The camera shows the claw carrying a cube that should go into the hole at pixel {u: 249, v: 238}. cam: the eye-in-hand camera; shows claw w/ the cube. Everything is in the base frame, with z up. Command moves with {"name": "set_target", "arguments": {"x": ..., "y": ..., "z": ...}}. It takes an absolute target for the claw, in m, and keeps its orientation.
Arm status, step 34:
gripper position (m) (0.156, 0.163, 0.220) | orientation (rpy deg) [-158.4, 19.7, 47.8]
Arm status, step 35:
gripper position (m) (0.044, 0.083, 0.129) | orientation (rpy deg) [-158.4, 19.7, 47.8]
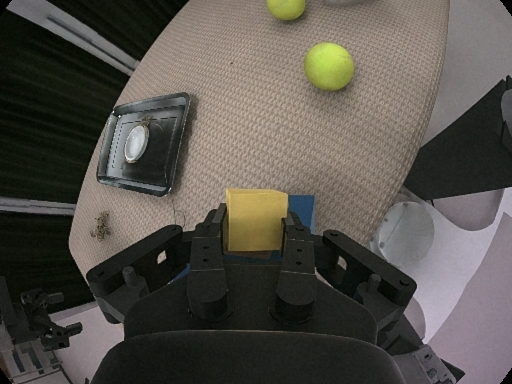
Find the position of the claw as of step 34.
(0.156, 0.163, 0.220)

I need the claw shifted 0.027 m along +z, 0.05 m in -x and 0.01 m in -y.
{"name": "set_target", "arguments": {"x": -0.006, "y": 0.073, "z": 0.156}}
